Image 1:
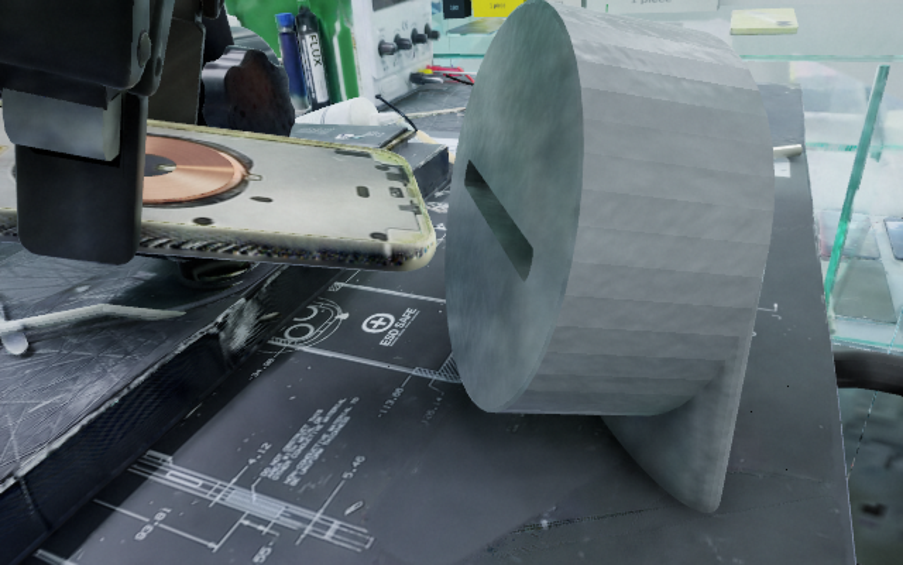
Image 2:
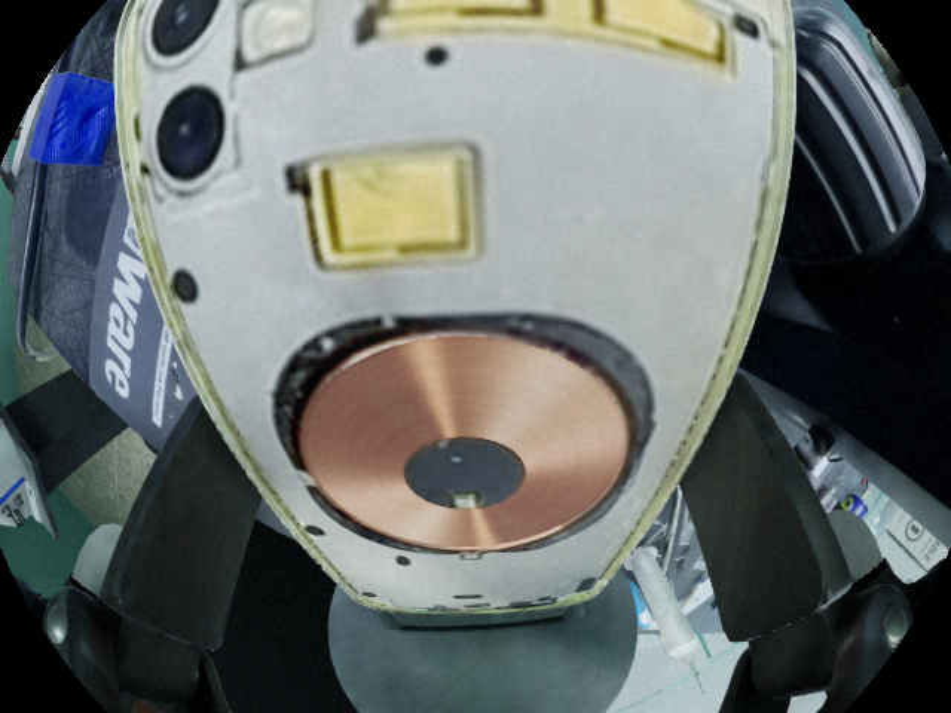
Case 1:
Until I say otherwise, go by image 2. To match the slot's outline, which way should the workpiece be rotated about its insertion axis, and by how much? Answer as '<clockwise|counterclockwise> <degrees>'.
counterclockwise 2
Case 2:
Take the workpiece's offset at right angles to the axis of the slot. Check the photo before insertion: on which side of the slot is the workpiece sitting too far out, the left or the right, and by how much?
The left, 1.7 mm
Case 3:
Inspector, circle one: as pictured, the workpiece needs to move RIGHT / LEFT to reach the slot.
Right
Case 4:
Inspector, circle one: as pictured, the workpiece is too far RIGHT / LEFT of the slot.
Left
